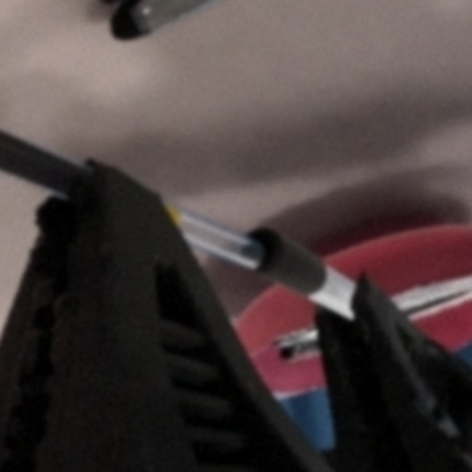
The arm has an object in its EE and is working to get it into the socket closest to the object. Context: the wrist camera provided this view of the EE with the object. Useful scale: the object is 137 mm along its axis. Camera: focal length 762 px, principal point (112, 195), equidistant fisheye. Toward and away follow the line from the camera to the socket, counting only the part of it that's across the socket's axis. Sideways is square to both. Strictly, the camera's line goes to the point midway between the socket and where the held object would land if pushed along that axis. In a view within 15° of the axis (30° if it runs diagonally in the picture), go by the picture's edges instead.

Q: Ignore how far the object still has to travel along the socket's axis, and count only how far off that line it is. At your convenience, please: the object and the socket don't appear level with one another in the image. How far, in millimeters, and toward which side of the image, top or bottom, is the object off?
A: Toward the bottom, 1.9 mm
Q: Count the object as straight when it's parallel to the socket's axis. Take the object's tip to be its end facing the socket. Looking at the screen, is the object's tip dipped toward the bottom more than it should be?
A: No
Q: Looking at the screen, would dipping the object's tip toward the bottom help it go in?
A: Yes
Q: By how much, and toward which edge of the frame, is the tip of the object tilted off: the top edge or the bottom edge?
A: 4° toward the top edge
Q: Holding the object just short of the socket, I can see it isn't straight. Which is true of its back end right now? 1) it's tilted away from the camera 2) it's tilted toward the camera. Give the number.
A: 2
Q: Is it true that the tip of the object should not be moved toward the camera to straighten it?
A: No
